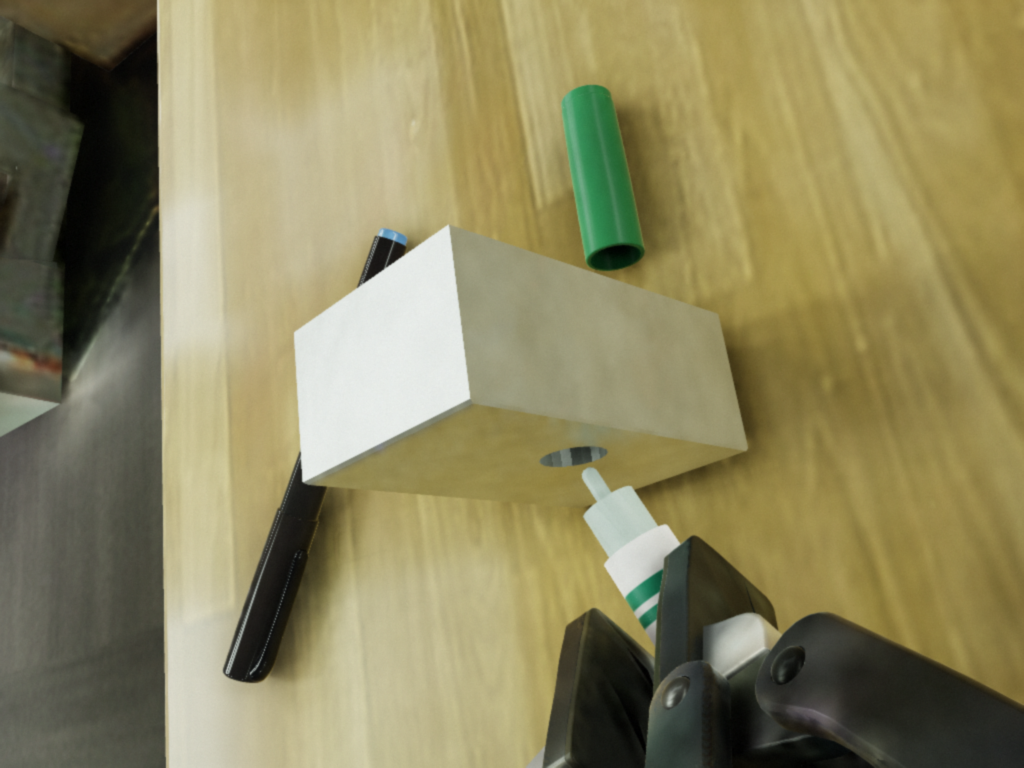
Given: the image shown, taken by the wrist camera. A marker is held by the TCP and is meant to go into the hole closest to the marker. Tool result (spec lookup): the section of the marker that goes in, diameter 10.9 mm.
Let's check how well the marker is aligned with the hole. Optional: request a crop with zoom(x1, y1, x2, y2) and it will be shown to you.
zoom(470, 380, 710, 620)
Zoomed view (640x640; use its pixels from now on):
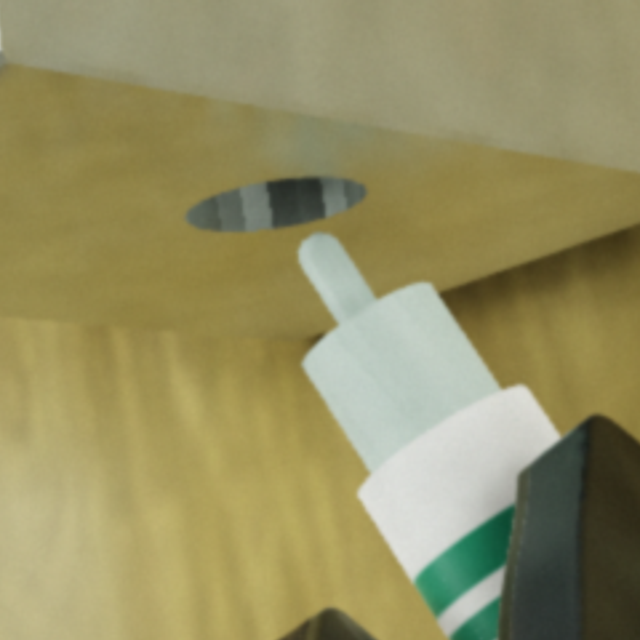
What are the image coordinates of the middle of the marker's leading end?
(308, 236)
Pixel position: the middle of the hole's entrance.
(276, 205)
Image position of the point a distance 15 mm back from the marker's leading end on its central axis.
(421, 409)
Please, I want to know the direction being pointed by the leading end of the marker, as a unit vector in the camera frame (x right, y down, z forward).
[-0.50, -0.78, 0.36]
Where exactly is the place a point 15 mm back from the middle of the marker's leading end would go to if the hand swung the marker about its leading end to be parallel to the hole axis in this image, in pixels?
(341, 439)
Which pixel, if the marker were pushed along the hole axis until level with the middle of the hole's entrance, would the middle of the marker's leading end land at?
(302, 199)
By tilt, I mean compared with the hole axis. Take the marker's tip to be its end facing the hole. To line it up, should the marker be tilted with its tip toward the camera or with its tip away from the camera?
Tilt it 1.6° with its tip toward the camera.
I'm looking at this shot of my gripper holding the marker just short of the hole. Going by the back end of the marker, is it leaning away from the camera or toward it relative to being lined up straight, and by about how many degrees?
Toward the camera, 1.6°
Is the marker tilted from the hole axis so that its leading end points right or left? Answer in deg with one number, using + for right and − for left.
-23.2
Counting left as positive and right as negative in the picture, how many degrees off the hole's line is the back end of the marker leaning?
-23.2°
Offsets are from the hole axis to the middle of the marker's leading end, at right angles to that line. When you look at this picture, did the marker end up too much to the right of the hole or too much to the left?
right
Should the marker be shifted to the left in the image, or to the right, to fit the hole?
It should be shifted to the left.
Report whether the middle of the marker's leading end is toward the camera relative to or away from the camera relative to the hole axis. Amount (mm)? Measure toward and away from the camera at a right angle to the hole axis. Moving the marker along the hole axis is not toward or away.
Toward, 0.4 mm
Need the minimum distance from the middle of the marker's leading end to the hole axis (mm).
2.0 mm
